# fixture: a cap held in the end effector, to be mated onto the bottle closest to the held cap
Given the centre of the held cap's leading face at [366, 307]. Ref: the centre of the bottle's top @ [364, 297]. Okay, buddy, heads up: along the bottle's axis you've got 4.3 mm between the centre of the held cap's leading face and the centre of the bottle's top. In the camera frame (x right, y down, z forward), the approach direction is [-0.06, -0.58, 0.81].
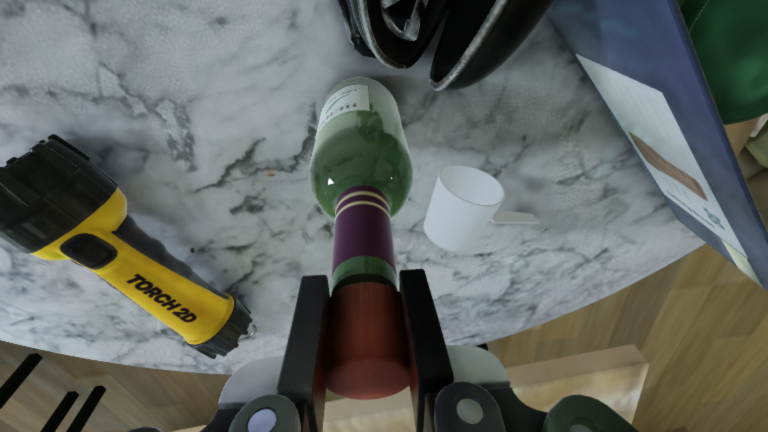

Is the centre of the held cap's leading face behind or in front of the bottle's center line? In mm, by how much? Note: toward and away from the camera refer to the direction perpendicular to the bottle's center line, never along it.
In front, 0.2 mm
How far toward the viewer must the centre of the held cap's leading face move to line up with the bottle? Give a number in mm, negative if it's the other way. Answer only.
-0.2
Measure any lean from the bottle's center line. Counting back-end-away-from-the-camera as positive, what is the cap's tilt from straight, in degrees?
4 degrees
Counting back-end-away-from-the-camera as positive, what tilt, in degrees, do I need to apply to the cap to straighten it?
-4 degrees
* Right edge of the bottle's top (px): [398, 296]
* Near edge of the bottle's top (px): [364, 273]
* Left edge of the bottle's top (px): [330, 298]
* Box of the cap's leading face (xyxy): [325, 281, 406, 330]
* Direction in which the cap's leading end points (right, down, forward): [-0.07, -0.63, 0.77]
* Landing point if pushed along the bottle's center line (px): [366, 296]
